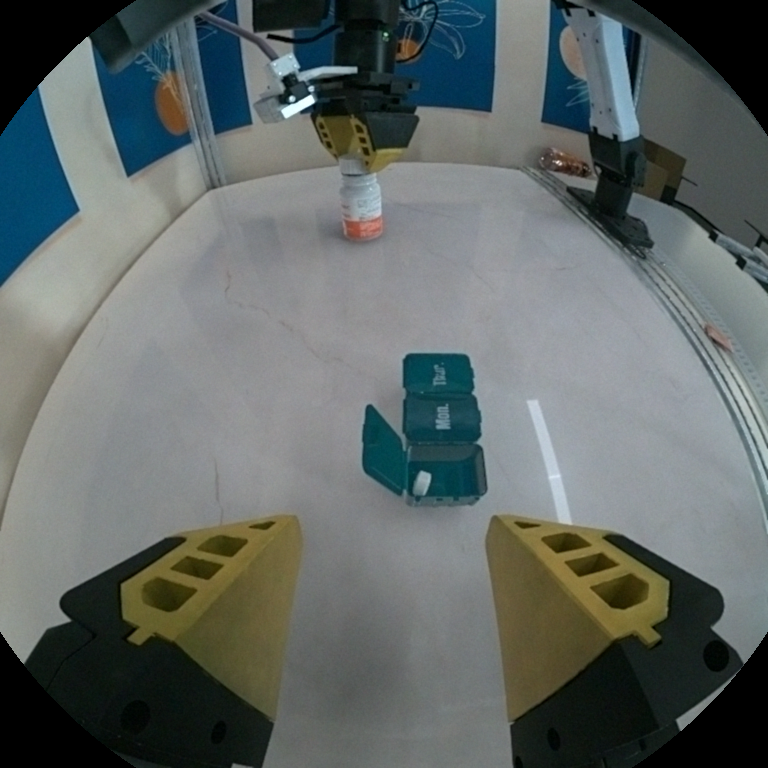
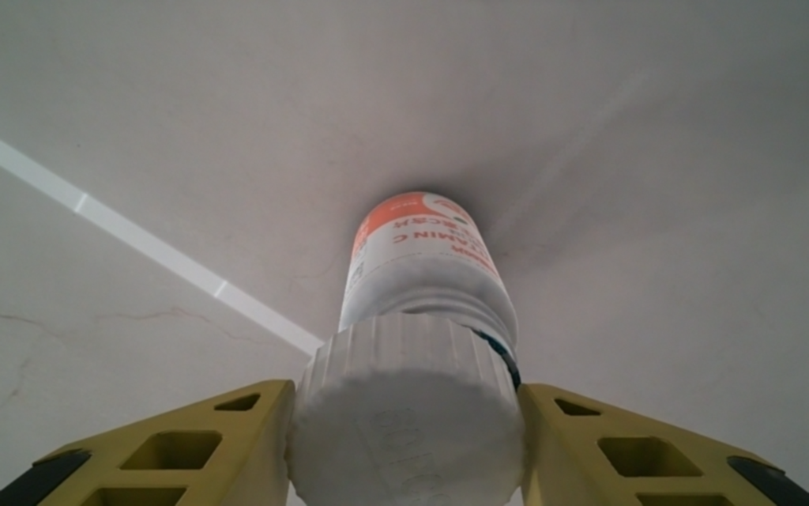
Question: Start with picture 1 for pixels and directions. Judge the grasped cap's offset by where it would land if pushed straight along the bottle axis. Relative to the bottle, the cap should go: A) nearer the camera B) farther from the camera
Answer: B
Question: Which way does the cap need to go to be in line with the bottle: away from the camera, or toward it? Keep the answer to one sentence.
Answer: It needs to go away from the camera.
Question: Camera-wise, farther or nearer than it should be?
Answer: Nearer
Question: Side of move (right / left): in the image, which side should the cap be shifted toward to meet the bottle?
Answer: Left
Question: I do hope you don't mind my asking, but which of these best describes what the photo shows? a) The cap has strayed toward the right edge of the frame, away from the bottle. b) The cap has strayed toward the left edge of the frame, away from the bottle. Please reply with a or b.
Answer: a
